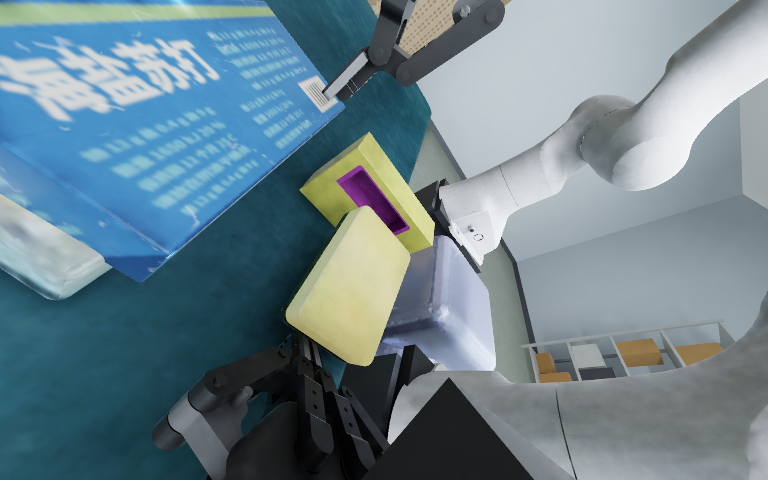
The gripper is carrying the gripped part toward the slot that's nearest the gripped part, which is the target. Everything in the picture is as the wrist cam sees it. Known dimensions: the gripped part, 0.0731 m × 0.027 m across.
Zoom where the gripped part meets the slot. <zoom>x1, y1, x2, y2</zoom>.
<zoom>210, 40, 530, 360</zoom>
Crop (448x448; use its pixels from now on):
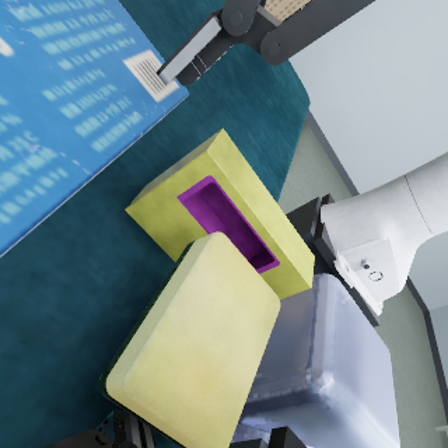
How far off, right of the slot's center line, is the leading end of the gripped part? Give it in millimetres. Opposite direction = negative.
15
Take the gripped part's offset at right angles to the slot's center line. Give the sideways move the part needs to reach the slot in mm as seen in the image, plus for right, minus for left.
-15 mm
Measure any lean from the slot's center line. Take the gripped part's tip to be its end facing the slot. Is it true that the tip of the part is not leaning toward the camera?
No
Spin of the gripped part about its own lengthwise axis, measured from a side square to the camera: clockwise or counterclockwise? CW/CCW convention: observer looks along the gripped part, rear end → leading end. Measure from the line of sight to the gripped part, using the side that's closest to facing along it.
clockwise
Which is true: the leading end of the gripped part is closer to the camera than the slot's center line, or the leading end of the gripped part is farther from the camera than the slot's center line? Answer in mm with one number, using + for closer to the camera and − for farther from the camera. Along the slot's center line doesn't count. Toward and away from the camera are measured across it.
-6
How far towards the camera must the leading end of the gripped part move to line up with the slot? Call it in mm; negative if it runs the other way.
6
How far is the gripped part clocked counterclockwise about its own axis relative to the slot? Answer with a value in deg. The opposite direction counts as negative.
0
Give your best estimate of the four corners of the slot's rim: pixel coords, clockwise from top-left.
[182, 201], [213, 180], [276, 260], [245, 274]
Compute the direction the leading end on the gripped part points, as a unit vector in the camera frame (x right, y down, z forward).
[0.35, -0.73, 0.59]
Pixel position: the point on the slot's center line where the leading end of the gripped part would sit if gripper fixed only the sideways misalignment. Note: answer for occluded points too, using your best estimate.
[220, 256]
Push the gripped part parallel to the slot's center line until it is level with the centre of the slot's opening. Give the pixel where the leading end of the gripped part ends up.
[247, 245]
